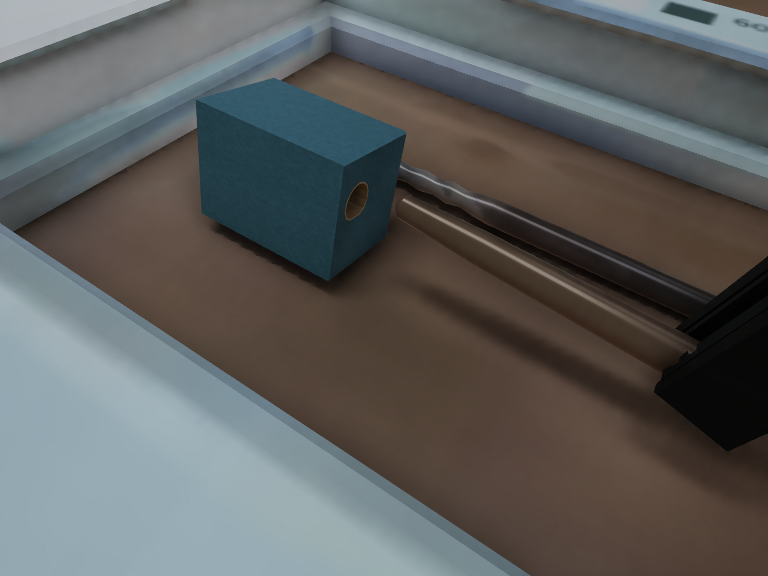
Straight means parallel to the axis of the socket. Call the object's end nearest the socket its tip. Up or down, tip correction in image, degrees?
Down 4°
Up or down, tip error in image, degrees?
Up 4°
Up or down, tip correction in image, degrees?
Down 4°
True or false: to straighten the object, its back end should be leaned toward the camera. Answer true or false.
true
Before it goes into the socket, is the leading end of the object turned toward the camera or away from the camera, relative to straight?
toward
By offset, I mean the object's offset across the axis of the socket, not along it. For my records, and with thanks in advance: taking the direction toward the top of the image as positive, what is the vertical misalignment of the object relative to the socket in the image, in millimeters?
+3.4 mm
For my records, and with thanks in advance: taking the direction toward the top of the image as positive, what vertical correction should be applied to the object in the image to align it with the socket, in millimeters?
-3.4 mm
